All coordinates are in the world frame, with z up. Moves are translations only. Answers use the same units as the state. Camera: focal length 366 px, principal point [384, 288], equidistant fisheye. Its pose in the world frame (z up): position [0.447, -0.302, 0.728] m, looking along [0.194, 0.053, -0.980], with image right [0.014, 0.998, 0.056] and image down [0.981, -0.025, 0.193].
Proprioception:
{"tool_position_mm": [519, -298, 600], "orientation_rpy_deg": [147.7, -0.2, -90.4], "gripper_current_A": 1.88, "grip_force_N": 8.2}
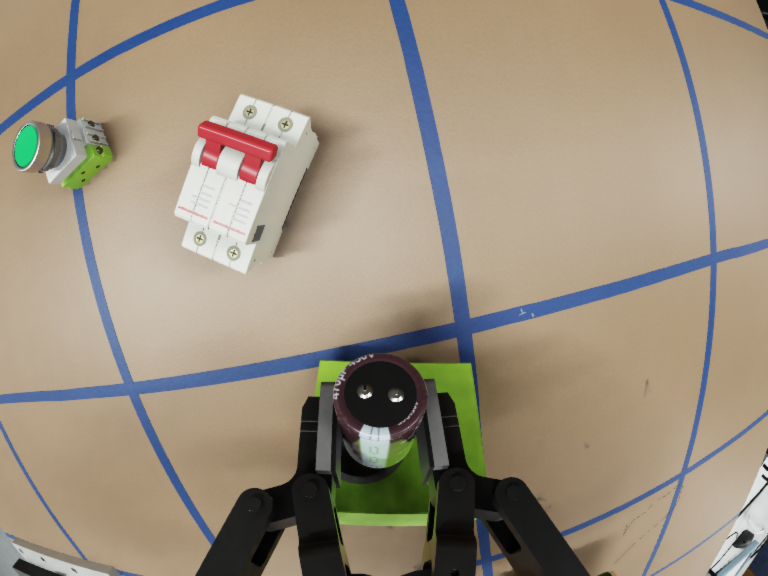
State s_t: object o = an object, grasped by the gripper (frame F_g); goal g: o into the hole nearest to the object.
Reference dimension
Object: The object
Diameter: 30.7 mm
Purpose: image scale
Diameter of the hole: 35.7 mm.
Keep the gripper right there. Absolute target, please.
[519, -298, 600]

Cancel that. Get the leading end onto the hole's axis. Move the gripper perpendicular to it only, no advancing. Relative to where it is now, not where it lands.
[-1, -8, -2]
